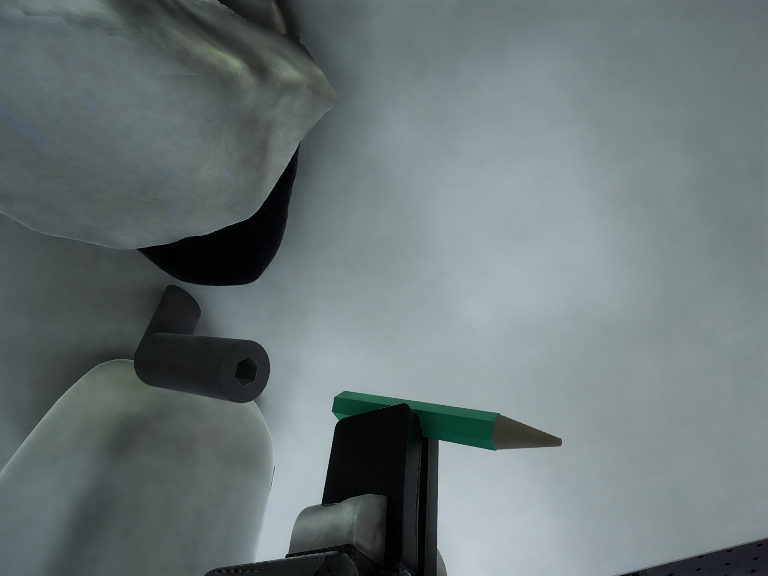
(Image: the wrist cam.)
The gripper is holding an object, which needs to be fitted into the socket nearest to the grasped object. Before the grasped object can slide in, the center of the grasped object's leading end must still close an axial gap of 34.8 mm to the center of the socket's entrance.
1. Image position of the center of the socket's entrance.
(246, 371)
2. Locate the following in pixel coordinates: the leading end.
(340, 405)
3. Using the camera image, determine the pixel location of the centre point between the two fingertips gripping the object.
(387, 426)
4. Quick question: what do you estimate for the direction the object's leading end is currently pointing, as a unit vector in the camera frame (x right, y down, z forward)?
[-0.80, 0.01, 0.60]
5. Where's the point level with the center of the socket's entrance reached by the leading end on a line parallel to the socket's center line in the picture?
(258, 391)
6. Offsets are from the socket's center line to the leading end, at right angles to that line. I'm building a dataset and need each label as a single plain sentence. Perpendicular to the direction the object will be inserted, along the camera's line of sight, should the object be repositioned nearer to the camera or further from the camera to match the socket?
It should be repositioned nearer to the camera.
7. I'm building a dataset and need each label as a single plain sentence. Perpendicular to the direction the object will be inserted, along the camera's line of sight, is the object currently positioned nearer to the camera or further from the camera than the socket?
It is positioned further from the camera.
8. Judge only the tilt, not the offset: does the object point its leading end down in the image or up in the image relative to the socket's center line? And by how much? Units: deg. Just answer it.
0 deg
